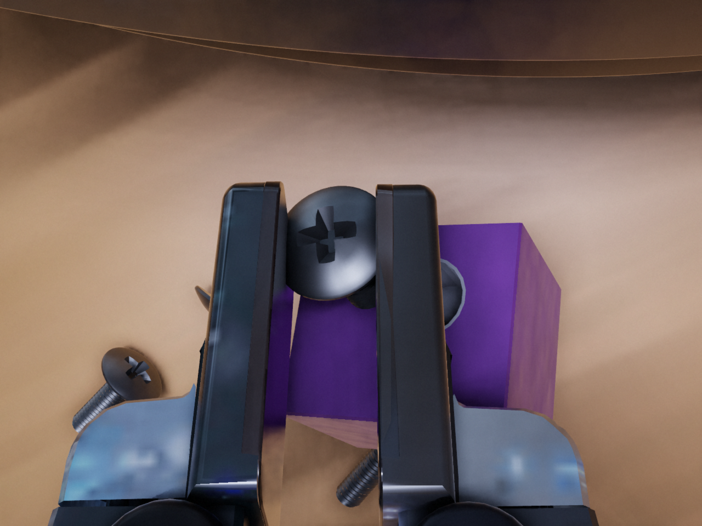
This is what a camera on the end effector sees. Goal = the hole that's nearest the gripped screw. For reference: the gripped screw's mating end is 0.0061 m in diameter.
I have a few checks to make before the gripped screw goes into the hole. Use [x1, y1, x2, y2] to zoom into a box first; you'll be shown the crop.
[240, 160, 510, 430]
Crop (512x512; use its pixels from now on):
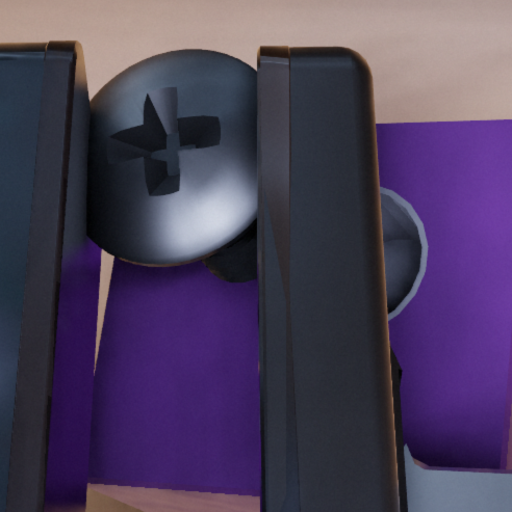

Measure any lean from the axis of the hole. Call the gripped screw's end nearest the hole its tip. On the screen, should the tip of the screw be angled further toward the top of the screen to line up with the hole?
Yes

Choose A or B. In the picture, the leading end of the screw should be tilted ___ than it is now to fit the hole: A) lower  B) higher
B

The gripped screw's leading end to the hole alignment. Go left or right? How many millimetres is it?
right, 6.4 mm

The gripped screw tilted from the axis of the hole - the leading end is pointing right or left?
left

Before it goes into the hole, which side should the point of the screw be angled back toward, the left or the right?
It should be angled back toward the right.

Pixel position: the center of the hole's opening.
(349, 258)

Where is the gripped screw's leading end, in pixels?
(247, 248)

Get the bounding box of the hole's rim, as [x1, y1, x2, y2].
[280, 189, 422, 329]

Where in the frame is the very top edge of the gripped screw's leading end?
(247, 209)

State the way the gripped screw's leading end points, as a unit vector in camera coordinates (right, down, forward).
[0.31, 0.40, 0.86]

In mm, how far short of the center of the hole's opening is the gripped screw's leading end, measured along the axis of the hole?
3.9 mm

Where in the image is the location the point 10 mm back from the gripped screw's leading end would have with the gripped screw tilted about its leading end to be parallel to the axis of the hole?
(189, 199)

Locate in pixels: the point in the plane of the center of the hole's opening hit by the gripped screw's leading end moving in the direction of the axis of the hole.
(267, 265)
